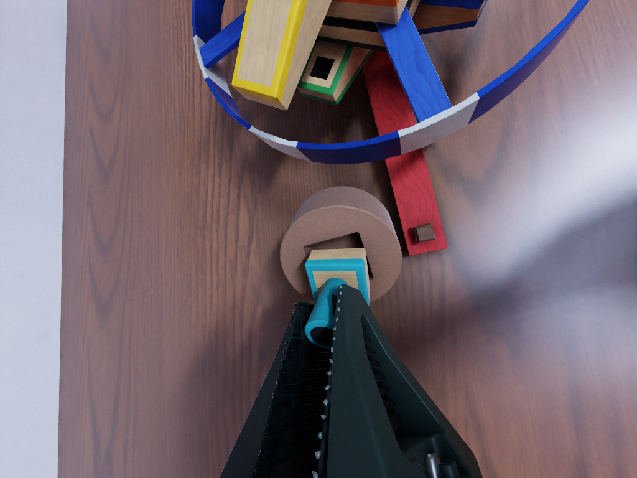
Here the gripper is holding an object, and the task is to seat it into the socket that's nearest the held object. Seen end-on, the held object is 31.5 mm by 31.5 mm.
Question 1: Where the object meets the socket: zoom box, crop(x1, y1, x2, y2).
crop(260, 190, 430, 360)
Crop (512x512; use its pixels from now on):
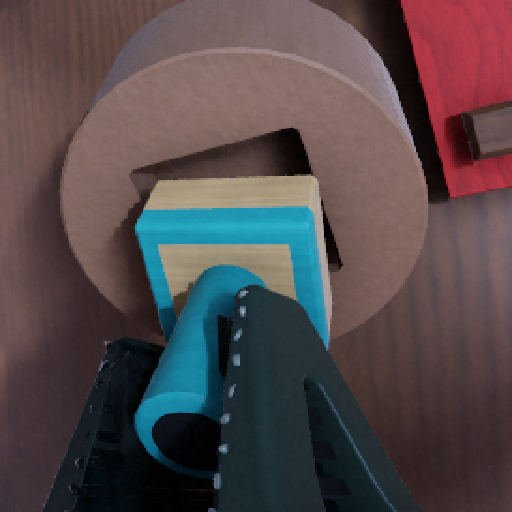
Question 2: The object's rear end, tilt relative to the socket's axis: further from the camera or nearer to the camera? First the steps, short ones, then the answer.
Leading end at [245, 240]
30 mm back along its center line: [216, 354]
If it were straight, that would be at [238, 349]
The difference has a component of 8.6 px further from the camera
At about 4.53 px/mm, that's 8.6 / 4.53 = 1.9 mm
Its rear end leans asin(1.9 / 30) = 4° that way, so its leading end points nearer to the camera
Answer: Further
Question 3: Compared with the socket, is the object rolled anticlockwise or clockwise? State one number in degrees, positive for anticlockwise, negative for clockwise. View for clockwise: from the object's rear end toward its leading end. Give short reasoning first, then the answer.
Across its leading end, its midline runs from [170, 241] to [326, 240]
Matched to the socket, that would run from [174, 251] to [323, 229]
So it's rolled about 10° clockwise
Answer: -10
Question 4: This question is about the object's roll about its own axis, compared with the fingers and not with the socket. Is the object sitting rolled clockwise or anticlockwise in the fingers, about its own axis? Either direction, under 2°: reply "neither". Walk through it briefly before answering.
Across its leading end, its midline runs from [170, 241] to [326, 240]
Square in the fingers, that would run from [184, 268] to [313, 210]
So it's rolled about 27° clockwise
Answer: Clockwise
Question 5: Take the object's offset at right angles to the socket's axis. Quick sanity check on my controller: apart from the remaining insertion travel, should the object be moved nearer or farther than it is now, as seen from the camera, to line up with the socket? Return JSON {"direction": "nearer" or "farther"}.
{"direction": "nearer"}
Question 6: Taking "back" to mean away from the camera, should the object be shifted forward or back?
forward
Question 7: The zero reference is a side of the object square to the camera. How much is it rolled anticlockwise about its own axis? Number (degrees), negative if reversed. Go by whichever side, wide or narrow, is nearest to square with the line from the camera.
20
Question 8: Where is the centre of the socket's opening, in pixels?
[237, 221]
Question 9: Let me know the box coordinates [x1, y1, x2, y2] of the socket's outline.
[127, 125, 344, 302]
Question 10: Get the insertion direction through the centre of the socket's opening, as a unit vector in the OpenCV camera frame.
[0.12, -0.48, 0.87]
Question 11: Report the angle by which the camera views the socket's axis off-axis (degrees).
34
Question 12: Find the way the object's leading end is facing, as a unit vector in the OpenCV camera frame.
[0.24, -0.52, 0.82]
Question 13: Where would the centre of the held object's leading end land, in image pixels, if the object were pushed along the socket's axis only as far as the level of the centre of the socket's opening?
[246, 225]
